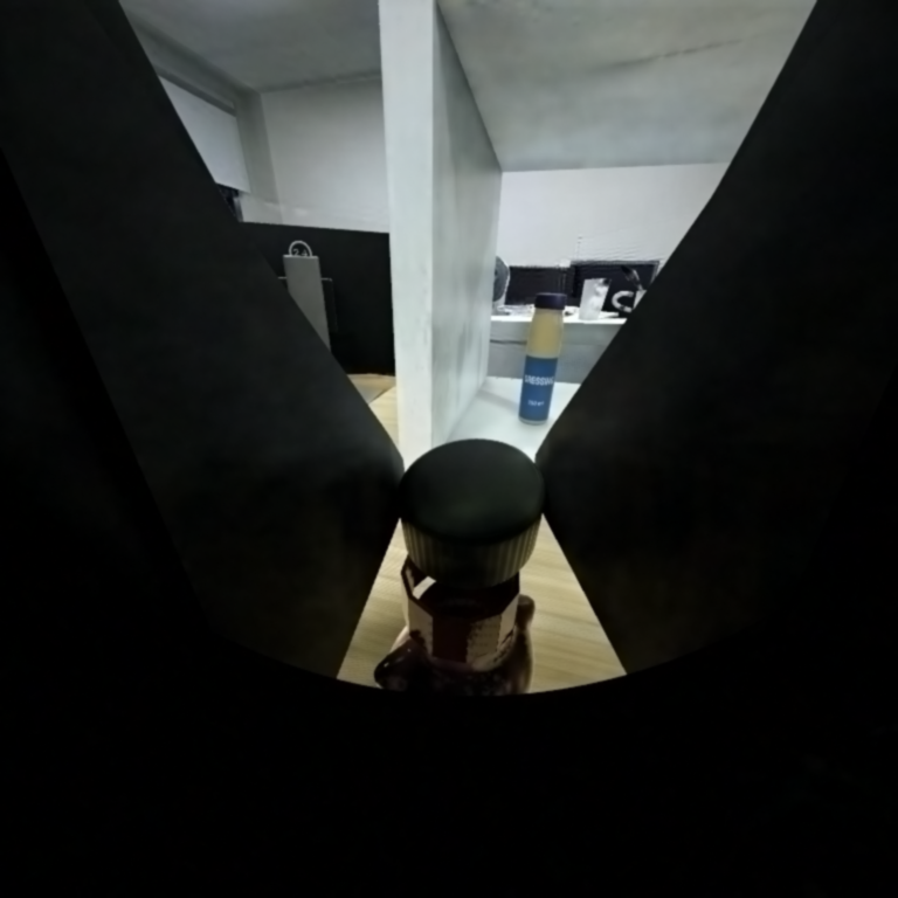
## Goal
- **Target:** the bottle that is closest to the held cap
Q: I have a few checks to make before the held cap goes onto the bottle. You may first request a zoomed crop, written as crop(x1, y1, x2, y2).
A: crop(320, 420, 620, 720)
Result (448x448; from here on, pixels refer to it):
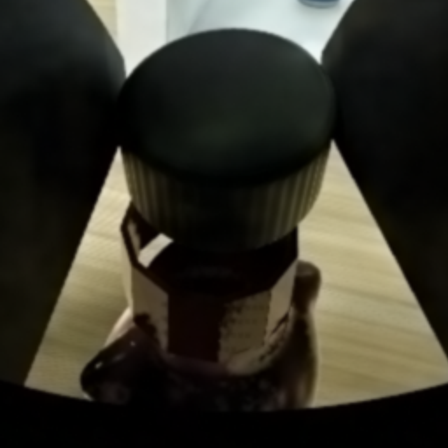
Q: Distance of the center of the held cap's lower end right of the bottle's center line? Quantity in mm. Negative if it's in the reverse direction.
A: 1.9
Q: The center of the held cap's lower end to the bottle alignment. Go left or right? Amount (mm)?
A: 1.9 mm left
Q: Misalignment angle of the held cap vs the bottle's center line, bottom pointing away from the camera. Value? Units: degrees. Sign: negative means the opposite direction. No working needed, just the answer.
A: 15.8
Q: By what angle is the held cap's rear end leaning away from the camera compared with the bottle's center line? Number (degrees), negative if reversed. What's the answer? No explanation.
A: -15.8
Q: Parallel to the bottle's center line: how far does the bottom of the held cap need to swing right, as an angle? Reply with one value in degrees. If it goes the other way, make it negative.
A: -3.0
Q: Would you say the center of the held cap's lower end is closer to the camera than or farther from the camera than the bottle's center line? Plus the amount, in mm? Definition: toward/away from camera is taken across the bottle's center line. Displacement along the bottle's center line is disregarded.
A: 7.8 mm farther
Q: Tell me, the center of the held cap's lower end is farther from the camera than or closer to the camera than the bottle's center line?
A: Farther
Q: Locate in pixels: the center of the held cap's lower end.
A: (223, 158)
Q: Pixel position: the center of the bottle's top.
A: (209, 222)
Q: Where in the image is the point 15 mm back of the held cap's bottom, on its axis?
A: (223, 108)
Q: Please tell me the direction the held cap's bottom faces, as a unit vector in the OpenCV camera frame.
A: [0.05, 0.74, 0.67]
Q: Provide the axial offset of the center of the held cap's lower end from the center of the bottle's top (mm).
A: 9.3
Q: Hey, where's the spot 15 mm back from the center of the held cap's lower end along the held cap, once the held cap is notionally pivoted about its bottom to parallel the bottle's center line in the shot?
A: (228, 93)
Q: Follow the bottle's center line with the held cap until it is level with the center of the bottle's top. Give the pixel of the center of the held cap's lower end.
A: (221, 194)
